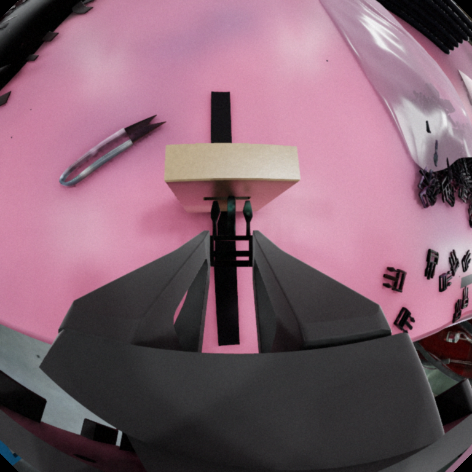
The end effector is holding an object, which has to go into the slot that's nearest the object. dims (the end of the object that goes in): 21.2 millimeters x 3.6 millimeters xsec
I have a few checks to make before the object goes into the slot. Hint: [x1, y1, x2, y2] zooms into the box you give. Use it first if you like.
[170, 170, 290, 290]
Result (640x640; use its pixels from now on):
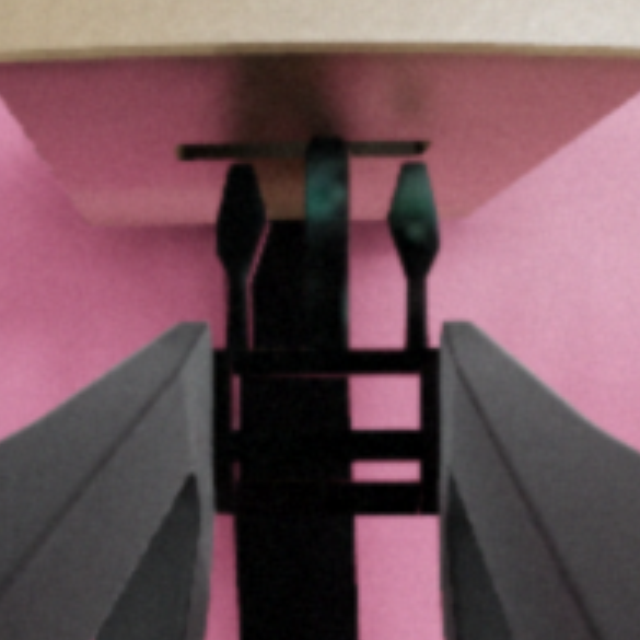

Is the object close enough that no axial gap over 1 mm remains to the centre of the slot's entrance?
Yes

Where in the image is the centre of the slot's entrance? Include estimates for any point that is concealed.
[302, 150]

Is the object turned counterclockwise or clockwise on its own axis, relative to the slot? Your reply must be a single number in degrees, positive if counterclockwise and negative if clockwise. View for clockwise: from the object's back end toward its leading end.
9

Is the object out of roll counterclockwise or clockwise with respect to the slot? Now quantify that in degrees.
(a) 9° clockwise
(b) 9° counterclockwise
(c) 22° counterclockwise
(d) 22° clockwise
b

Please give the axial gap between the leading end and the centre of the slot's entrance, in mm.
0.2

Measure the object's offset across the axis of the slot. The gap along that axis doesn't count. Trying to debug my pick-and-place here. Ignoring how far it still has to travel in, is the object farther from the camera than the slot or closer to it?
Closer

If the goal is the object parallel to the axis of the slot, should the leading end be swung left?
Yes

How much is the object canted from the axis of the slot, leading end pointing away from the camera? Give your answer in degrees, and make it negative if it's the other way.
3

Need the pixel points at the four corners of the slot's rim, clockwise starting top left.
[174, 144], [434, 140], [420, 156], [176, 160]

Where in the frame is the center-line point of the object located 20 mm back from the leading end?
[327, 347]

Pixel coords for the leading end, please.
[327, 140]

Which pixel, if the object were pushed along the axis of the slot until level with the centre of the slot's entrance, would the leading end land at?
[327, 138]

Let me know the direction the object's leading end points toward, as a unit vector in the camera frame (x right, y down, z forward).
[0.00, -1.00, 0.08]

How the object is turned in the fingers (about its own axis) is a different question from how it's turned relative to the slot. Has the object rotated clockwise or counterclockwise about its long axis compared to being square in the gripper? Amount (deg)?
2° counterclockwise

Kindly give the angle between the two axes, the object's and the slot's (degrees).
3
